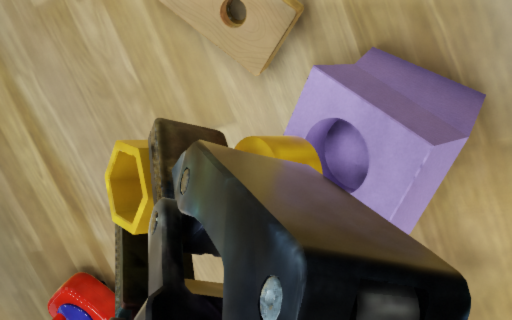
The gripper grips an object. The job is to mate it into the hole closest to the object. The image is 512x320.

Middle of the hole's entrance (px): x=334, y=157
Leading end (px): x=295, y=175
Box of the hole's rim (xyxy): [302, 117, 369, 195]
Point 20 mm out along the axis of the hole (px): x=302, y=164
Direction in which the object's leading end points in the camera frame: [0.79, -0.03, 0.62]
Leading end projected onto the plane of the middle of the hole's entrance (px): x=331, y=166

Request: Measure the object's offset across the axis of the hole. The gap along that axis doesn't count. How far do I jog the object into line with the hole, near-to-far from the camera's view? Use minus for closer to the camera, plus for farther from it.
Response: -2.4 mm

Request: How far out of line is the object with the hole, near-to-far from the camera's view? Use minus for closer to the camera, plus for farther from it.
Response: +2.4 mm

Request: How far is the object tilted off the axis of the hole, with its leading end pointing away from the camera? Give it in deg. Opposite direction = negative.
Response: -8.1

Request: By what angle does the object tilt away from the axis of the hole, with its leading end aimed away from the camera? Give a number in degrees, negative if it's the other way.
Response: -8.1

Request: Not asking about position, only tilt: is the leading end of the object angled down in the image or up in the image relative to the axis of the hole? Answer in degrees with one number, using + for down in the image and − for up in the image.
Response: 7.3
